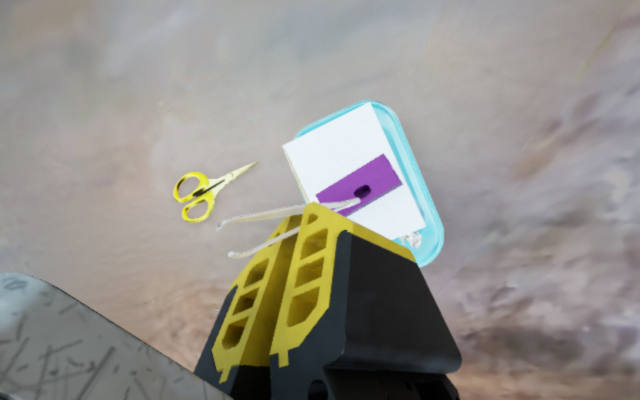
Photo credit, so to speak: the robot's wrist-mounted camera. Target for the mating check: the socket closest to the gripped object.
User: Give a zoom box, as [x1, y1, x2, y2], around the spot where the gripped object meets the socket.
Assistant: [310, 160, 410, 260]
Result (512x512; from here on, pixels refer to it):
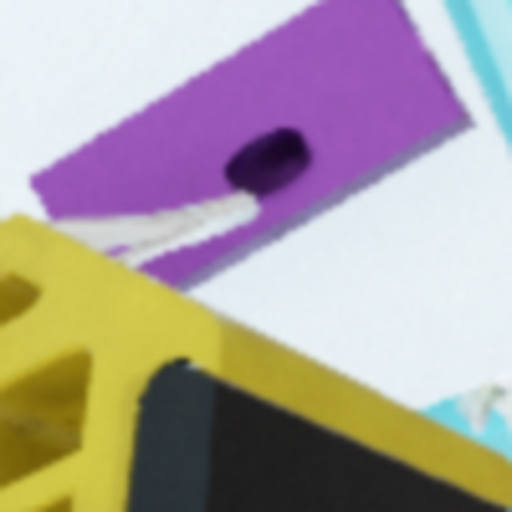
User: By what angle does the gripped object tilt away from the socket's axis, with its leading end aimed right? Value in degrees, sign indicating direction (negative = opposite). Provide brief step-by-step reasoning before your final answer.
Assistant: Leading end at [243, 209]
20 mm back along its center line: [138, 240]
If it were straight, that would be at [207, 212]
The difference has a component of 71.5 px left
At about 11.39 px/mm, that's 71.5 / 11.39 = 6.3 mm
Its back end leans asin(6.3 / 20) = 18° that way, so its leading end points right
Final answer: 18
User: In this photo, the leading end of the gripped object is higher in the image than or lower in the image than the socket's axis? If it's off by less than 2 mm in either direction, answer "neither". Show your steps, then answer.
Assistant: Leading end at [243, 209], socket at [268, 164]
Gap along the axis ≈ 26.2 mm
Pushed straight in, it lands at [281, 205]
Its miss has a component of 41.5 px down in the image
Scale that way ≈ 9.11 px/mm
Offset = 41.5 / 9.11 = 4.6 mm
Final answer: Lower
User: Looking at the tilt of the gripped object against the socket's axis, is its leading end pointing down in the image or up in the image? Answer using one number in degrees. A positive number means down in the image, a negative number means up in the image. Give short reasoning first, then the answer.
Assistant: Leading end at [243, 209]
20 mm back along its center line: [138, 240]
If it were straight, that would be at [207, 212]
The difference has a component of 28.8 px down in the image
At about 11.58 px/mm, that's 28.8 / 11.58 = 2.5 mm
Its back end leans asin(2.5 / 20) = 7° that way, so its leading end points up in the image
Final answer: -7
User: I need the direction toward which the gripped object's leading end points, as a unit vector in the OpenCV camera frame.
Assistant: [0.54, -0.14, 0.83]
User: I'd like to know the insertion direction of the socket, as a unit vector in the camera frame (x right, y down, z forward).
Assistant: [0.26, -0.01, 0.97]
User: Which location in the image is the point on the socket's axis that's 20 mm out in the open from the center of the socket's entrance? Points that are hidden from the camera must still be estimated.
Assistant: [239, 162]
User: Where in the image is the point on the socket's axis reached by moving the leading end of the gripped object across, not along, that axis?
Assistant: [228, 161]
